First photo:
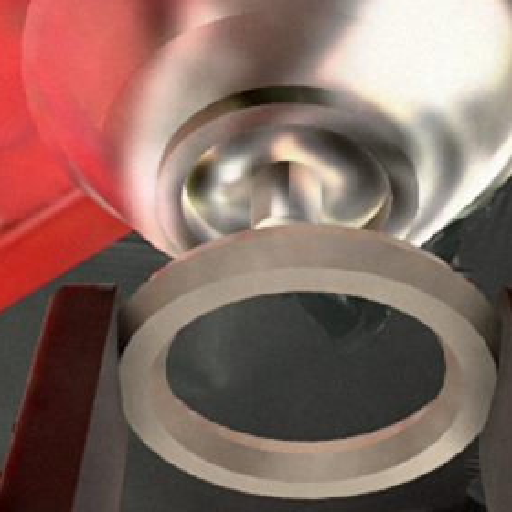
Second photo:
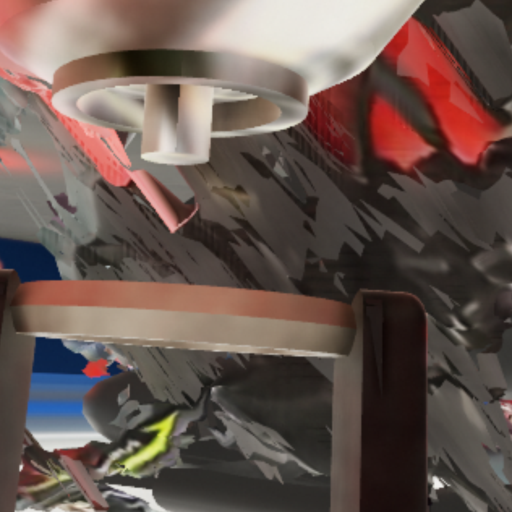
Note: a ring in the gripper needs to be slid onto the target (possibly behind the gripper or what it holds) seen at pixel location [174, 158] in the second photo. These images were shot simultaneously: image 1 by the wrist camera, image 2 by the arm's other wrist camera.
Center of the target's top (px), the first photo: [285, 239]
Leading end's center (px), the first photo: [304, 353]
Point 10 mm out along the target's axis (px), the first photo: [285, 308]
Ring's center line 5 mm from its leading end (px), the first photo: [304, 391]
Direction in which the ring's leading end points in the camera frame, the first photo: [0.06, -0.78, 0.62]
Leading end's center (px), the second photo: [183, 297]
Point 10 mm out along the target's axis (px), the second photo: [169, 242]
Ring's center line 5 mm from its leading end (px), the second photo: [180, 340]
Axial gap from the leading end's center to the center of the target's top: 16.4 mm
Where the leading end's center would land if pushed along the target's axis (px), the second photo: [192, 158]
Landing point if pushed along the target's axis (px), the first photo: [304, 237]

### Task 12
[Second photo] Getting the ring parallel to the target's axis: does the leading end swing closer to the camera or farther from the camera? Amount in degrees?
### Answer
1 degree closer

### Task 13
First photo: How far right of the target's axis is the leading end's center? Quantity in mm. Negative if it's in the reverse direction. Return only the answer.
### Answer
2.0

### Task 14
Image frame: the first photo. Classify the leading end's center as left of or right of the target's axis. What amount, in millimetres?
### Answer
2.0 mm right
